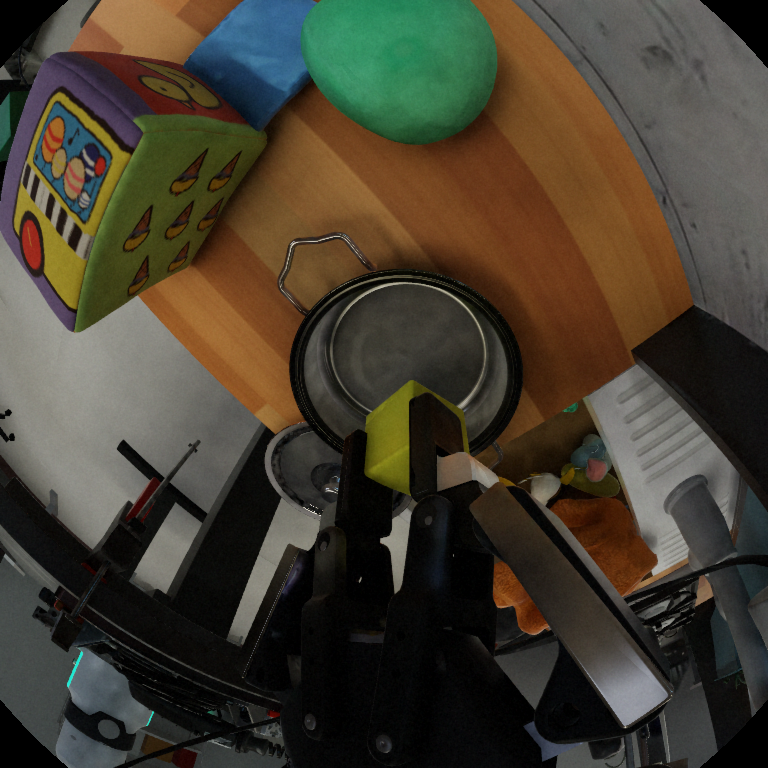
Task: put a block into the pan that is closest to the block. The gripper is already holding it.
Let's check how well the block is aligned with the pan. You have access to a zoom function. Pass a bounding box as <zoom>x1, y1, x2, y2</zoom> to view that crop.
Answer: <zoom>200, 170, 660, 630</zoom>
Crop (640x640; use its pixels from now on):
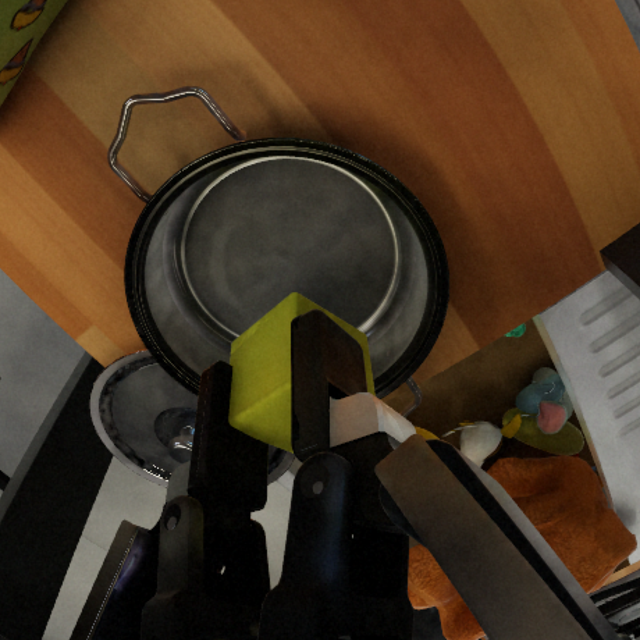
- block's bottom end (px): (298, 337)
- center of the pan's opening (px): (284, 305)
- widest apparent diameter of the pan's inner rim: 314 px
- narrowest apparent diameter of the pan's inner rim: 273 px
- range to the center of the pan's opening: 14.3 cm
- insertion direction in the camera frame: [0.11, -0.51, 0.85]
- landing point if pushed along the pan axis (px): (299, 323)

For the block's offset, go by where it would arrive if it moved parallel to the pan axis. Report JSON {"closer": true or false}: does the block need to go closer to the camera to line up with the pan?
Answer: {"closer": true}

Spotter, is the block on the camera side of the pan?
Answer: No

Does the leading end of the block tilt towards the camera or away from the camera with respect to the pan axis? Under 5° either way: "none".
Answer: towards

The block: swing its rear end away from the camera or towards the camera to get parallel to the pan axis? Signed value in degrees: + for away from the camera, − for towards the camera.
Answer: -15

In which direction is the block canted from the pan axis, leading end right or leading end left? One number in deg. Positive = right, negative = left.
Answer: -5

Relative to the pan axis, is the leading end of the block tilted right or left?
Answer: left
